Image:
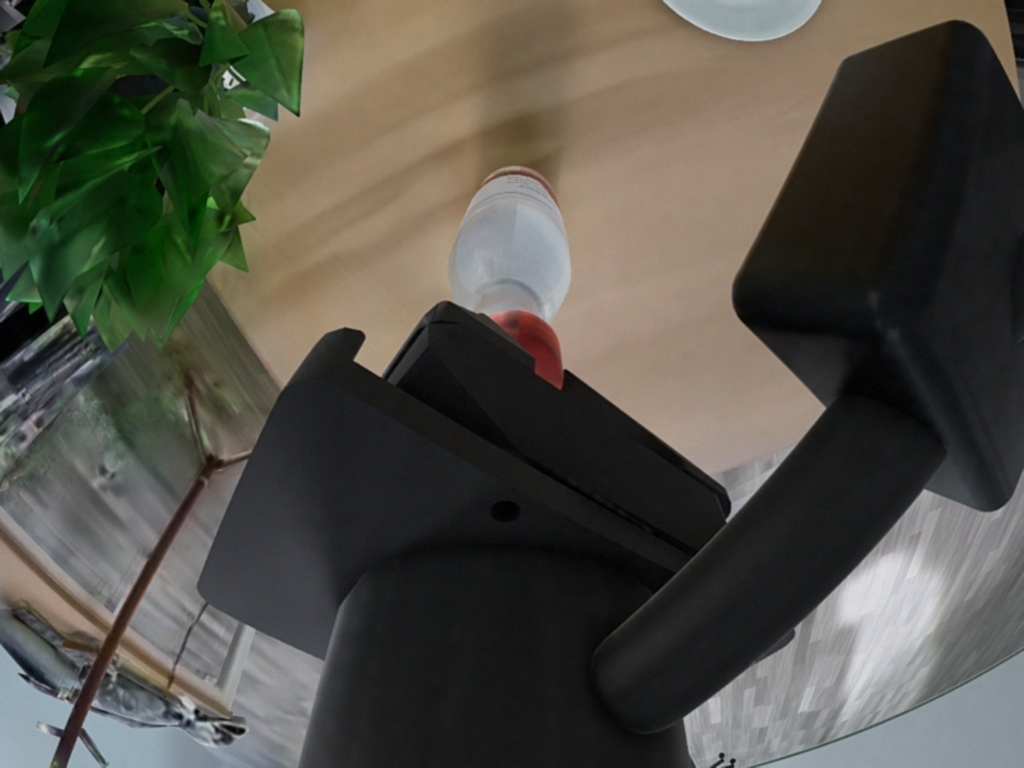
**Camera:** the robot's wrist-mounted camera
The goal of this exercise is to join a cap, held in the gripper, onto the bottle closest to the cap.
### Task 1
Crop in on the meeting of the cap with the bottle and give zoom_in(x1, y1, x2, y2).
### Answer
zoom_in(420, 220, 630, 430)
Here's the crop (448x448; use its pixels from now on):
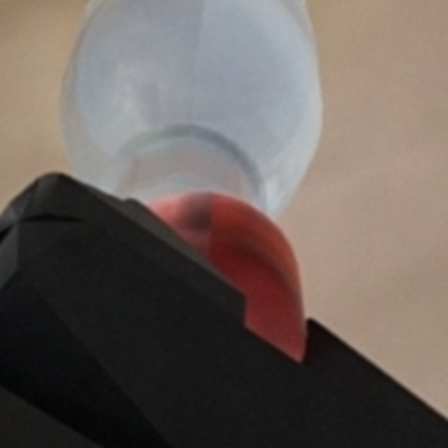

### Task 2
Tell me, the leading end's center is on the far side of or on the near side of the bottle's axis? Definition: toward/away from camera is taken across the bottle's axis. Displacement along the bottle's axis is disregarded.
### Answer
near side

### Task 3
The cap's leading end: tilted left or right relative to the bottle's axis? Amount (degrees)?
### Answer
0 deg
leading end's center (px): (198, 288)
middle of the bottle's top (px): (178, 240)
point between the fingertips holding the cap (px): (201, 293)
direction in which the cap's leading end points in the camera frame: [0.02, -0.54, 0.84]
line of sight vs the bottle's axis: 27 deg
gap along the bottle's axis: 22.8 mm
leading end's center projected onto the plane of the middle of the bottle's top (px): (201, 223)
